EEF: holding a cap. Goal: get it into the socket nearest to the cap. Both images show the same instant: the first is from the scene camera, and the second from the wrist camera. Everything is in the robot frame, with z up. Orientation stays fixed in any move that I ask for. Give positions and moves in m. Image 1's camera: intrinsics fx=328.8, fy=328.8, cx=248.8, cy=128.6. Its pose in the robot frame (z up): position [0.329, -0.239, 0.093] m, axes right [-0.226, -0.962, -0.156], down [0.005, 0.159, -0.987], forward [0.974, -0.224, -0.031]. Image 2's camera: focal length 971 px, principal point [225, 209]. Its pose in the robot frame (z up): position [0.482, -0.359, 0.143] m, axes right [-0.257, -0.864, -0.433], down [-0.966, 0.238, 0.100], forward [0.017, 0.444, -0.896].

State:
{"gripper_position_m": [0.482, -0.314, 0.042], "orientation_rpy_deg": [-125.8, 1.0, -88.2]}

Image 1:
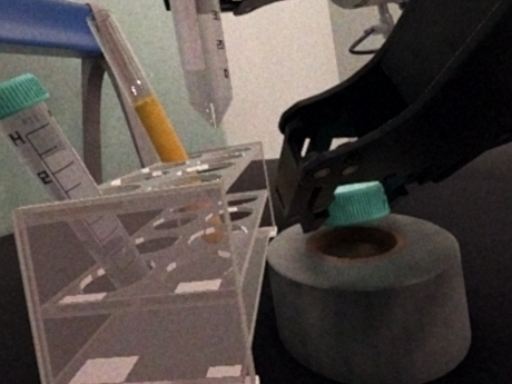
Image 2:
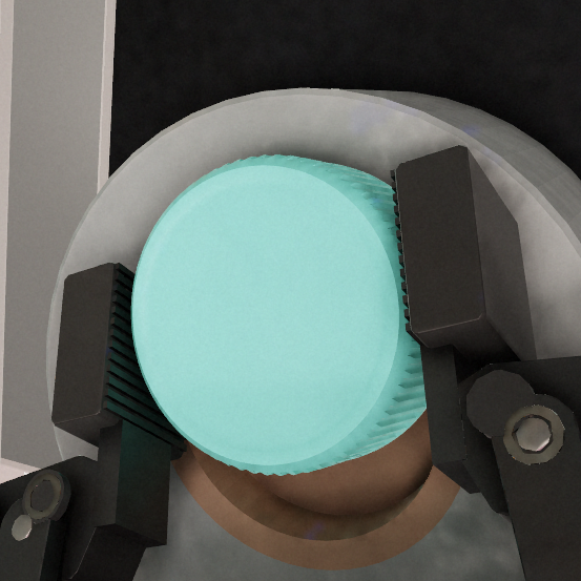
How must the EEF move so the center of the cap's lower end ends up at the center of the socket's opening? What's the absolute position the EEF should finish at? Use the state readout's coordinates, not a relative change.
[0.470, -0.307, 0.036]
